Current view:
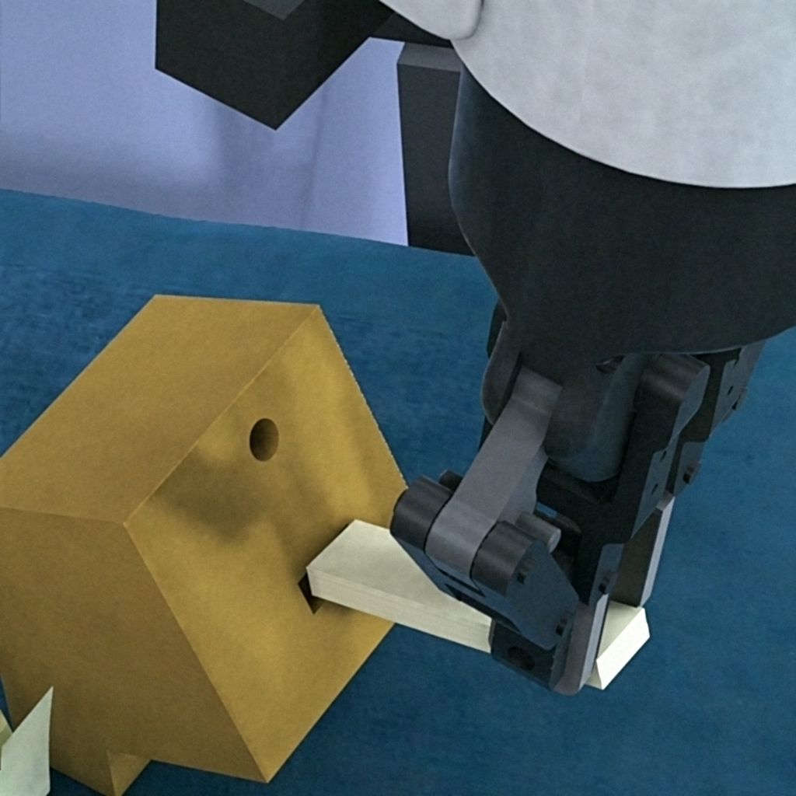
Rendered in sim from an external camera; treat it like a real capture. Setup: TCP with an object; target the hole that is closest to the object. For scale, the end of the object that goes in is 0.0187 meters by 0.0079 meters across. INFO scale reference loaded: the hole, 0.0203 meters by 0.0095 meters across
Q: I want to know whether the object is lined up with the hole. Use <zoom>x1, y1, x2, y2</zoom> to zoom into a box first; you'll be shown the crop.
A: <zoom>220, 440, 470, 690</zoom>
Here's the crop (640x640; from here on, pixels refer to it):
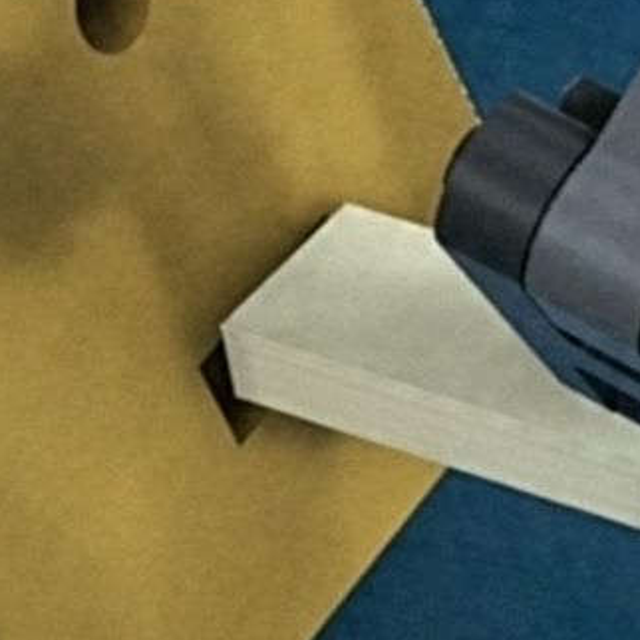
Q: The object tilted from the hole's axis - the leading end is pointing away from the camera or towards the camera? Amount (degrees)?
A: towards, 7.7°
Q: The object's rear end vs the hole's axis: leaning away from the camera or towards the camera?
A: away
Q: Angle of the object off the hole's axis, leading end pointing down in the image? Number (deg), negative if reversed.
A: -8.2
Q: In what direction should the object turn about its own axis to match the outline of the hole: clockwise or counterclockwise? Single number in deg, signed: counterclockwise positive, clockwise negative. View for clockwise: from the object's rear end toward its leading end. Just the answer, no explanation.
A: 7.0
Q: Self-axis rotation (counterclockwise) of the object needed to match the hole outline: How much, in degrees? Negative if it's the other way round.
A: 7.0
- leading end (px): [291, 299]
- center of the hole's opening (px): [282, 329]
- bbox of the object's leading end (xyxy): [221, 203, 360, 396]
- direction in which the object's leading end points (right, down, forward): [-0.81, -0.22, 0.54]
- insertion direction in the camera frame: [-0.76, -0.07, 0.65]
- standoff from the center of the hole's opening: 3.0 mm
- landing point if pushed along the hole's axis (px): [265, 295]
